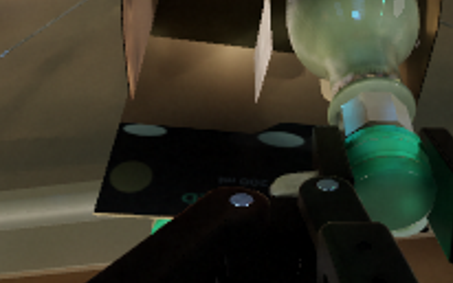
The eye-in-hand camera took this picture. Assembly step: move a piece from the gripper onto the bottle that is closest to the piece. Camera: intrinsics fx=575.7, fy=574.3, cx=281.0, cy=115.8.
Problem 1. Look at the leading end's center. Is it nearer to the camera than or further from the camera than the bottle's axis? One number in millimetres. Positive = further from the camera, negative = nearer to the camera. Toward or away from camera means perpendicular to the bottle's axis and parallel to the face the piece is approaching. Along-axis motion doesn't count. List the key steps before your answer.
Leading end at (379, 158), bottle at (378, 146)
Gap along the axis ≈ 3.0 mm
Pushed straight on, it lands at (378, 151)
Its miss has a component of 4.2 px further from the camera
Scale that way ≈ 2.54 px/mm
Offset = 4.2 / 2.54 = 1.7 mm
Answer: +1.7
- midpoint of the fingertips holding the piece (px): (376, 156)
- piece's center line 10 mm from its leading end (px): (384, 184)
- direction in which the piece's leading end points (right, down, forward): [-0.01, -0.65, 0.76]
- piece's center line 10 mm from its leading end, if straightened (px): (385, 184)
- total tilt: 1 degree
